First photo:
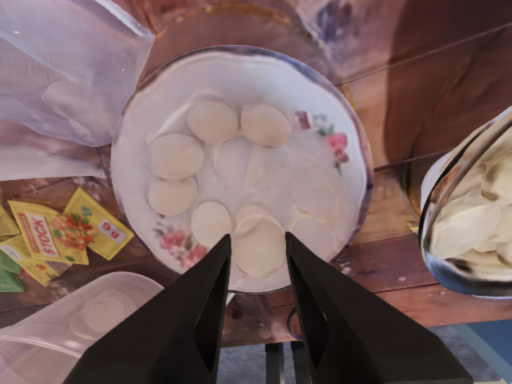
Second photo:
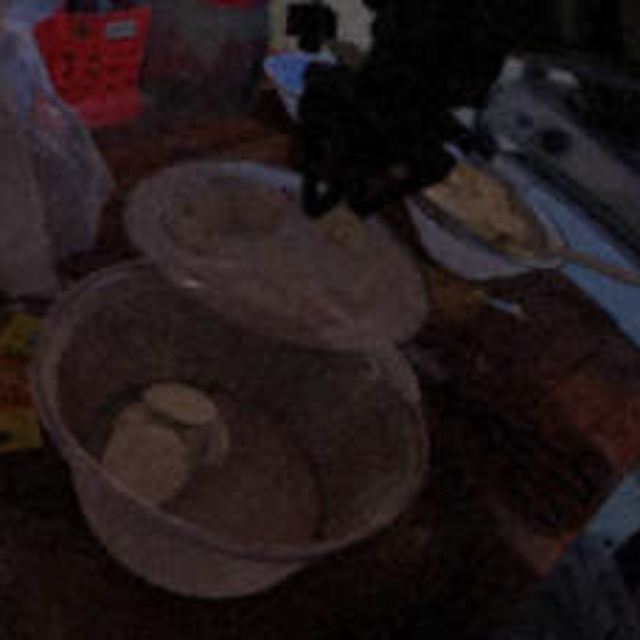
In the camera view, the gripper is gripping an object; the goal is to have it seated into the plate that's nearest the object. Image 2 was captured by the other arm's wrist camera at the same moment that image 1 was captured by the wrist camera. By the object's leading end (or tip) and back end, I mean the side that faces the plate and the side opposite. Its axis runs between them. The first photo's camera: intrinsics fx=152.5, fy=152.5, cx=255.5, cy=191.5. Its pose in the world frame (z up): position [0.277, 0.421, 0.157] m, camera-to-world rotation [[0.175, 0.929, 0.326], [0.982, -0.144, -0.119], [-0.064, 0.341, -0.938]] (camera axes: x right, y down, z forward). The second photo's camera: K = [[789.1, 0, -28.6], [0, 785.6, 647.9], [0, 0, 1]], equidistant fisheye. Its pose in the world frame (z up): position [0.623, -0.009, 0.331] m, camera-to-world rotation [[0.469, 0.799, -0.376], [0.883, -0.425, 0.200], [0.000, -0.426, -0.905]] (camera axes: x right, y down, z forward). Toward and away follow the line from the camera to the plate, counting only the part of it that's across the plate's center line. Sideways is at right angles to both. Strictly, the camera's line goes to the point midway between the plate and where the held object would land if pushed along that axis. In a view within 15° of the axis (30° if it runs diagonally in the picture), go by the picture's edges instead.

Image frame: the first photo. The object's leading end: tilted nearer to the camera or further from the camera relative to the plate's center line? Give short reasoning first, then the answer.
If it were straight, the object would be seen about 40° from end-on
It's seen about 47° from end-on
Its back end leans 47 - 40 = 7° further from the camera, so its leading end points nearer to the camera
Answer: Nearer
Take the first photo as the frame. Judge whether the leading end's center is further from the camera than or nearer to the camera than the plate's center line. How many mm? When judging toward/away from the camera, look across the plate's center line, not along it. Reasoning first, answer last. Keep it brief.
The first photo: leading end at [258, 246], plate at [238, 209]
The second photo: leading end at [336, 225], plate at [289, 246]
Let g be the gap along the axis, d the offset away from the first photo's camera, and s the offset to the right in the first photo
s ≈ 22.5 mm
In the first photo it looks 20.1 mm out along the axis: 0.48 g + 0.87 d - 0.15 s = 20.1
In the second photo it looks 26.2 mm out along the axis: 0.86 g - 0.44 d + 0.28 s = 26.2
Solving: g = 28.8 mm, d = 11.1 mm
Answer: 11.1 mm further
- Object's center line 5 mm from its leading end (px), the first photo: [258, 251]
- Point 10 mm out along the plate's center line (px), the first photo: [235, 215]
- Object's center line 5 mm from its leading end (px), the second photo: [339, 220]
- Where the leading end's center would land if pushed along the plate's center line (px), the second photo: [323, 258]
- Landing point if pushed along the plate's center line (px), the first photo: [259, 225]
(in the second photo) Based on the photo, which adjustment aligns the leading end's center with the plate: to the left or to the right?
Left
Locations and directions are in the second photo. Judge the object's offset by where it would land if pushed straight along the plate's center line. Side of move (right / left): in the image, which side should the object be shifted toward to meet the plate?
Left
